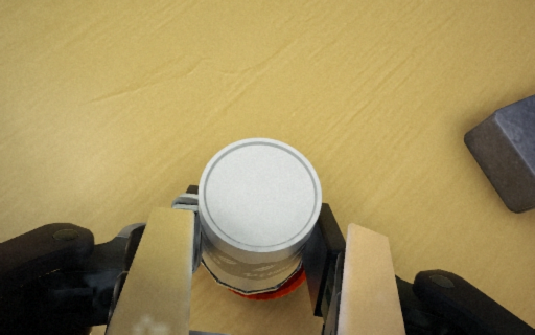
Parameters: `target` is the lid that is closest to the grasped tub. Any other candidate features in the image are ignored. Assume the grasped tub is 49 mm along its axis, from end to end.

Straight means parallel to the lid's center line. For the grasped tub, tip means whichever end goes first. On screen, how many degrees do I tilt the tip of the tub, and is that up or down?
6.7°, up
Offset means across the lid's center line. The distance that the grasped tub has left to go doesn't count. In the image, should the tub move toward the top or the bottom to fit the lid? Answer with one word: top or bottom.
top
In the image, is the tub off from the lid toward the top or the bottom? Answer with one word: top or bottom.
bottom
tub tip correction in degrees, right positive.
1.8
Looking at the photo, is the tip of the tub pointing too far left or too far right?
It's pointing too far left.
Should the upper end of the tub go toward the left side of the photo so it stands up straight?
Yes
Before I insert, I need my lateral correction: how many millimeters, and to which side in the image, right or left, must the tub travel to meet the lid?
4.8 mm, right
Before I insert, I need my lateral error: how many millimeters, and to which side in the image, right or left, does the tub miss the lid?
4.8 mm, left
